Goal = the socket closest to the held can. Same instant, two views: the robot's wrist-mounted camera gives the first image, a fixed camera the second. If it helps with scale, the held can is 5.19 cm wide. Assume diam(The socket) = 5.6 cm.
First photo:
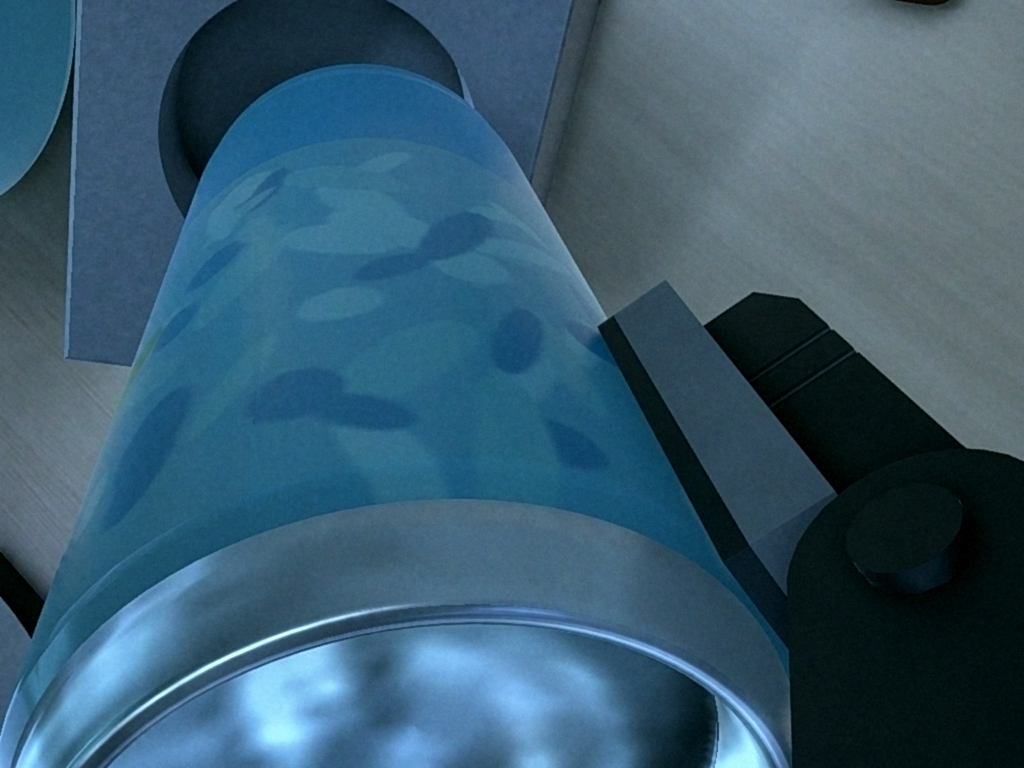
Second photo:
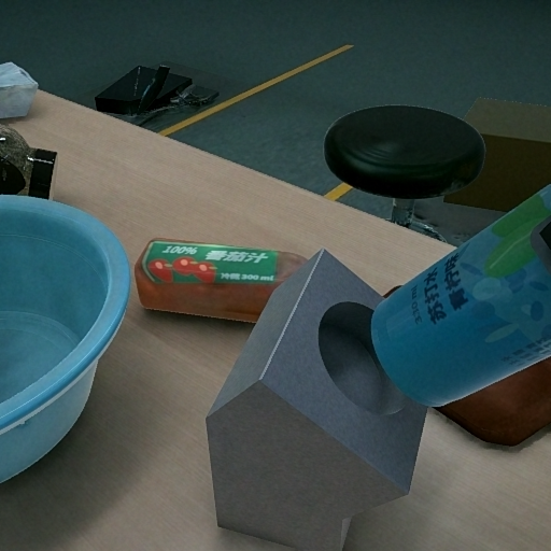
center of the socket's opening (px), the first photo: x=322, y=149
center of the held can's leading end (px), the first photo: x=366, y=226
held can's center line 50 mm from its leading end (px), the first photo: x=380, y=367
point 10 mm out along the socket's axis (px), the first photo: x=321, y=165
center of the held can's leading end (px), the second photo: x=416, y=350
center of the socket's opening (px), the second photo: x=367, y=355
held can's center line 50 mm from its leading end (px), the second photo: x=508, y=296
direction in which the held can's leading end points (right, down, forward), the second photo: [-0.55, 0.48, 0.68]
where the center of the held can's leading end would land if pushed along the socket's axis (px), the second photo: x=378, y=372
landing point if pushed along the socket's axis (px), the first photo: x=362, y=180
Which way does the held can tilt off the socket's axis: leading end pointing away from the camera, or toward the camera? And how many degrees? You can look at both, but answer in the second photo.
0°
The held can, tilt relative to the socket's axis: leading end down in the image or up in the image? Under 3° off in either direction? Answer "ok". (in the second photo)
ok
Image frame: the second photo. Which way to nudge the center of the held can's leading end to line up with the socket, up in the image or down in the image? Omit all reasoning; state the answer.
up
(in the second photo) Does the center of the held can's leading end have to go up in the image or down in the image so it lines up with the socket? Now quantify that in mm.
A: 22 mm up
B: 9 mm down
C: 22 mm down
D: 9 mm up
D
